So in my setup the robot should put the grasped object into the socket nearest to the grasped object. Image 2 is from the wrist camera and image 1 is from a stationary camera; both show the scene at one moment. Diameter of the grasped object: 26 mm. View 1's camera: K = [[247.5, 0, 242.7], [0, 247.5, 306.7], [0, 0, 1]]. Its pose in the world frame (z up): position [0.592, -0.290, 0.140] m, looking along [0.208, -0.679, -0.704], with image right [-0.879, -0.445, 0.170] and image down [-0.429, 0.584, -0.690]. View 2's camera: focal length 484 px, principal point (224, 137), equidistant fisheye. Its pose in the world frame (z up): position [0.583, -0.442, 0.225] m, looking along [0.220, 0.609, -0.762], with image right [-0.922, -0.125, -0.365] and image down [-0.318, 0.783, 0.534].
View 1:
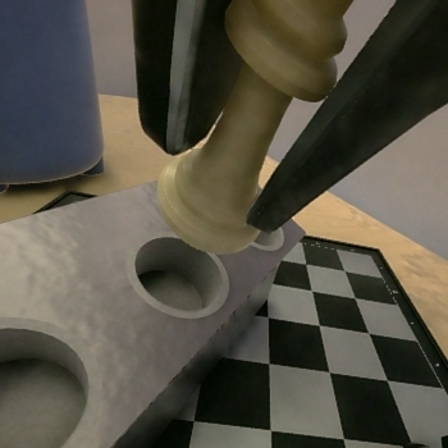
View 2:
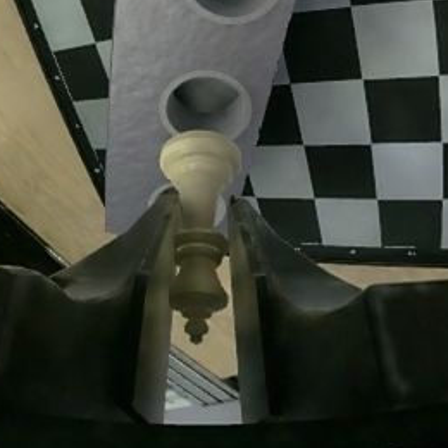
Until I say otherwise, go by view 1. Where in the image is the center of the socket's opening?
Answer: (182, 271)

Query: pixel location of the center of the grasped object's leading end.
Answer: (210, 210)

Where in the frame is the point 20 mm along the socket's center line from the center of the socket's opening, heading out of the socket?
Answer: (205, 228)

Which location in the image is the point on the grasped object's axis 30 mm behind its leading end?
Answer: (273, 71)

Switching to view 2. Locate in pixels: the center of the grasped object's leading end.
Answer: (200, 156)

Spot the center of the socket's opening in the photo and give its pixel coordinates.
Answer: (205, 110)

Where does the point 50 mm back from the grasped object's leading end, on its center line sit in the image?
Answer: (196, 302)

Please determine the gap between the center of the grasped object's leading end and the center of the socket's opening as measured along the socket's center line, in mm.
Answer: 25.6 mm

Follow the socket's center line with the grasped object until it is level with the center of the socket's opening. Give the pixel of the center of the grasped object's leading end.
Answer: (202, 111)

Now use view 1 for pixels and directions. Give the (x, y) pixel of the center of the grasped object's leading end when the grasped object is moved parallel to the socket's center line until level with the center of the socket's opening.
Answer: (179, 270)

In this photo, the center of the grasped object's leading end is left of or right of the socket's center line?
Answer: Left

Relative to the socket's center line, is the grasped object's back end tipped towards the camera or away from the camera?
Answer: Towards

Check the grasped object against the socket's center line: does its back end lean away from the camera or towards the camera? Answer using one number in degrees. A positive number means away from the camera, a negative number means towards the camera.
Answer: -10

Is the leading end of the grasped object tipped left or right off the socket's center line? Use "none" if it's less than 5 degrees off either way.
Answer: none

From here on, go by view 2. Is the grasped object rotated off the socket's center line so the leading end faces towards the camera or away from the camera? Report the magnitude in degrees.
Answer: Towards, 10 degrees

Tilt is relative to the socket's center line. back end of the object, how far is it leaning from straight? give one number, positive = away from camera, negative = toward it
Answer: +10°
